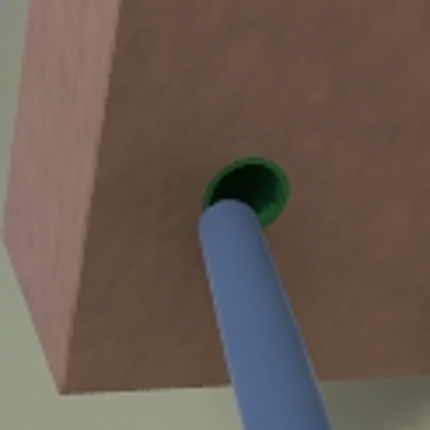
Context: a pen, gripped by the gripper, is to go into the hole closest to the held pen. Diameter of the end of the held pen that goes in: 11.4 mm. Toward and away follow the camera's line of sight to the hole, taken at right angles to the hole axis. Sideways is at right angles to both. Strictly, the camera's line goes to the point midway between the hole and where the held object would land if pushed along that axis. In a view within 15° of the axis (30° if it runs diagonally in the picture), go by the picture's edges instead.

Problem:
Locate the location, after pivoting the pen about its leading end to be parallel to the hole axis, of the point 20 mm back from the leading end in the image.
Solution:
(269,288)

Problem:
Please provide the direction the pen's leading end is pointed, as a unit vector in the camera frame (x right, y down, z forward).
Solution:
[-0.04, -0.41, 0.91]

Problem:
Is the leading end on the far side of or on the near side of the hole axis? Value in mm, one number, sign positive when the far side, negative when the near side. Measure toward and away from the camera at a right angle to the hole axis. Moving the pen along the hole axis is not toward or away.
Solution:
-6.4

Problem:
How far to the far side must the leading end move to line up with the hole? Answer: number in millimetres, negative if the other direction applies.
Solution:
6.4

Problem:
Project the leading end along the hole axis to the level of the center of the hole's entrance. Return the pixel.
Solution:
(206,187)

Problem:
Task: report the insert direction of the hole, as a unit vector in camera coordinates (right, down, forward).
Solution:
[-0.21, -0.39, 0.90]

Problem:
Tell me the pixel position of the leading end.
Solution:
(226,219)

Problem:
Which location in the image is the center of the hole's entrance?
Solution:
(246,196)

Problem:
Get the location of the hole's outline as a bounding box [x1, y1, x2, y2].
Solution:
[210, 163, 282, 229]

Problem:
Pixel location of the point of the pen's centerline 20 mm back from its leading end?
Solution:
(247,291)

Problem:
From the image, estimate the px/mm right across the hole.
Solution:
5.7

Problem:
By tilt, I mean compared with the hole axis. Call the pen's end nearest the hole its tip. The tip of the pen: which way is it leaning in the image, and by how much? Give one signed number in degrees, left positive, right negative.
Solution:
-9°

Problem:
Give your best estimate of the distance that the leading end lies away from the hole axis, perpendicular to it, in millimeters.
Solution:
8.2
